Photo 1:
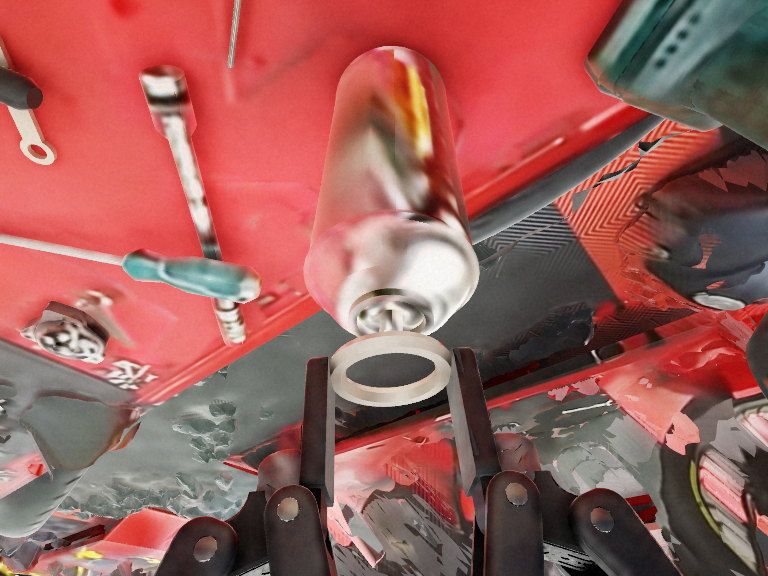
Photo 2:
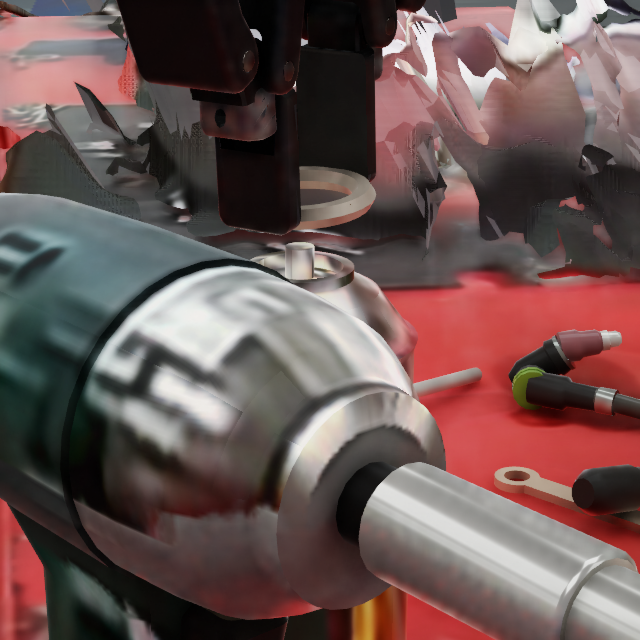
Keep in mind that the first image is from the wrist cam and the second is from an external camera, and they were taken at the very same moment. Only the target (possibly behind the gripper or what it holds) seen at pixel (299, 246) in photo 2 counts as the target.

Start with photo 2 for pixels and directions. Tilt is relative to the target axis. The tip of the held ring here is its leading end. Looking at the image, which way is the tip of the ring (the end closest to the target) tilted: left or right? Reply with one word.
right

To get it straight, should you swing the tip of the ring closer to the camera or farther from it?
closer
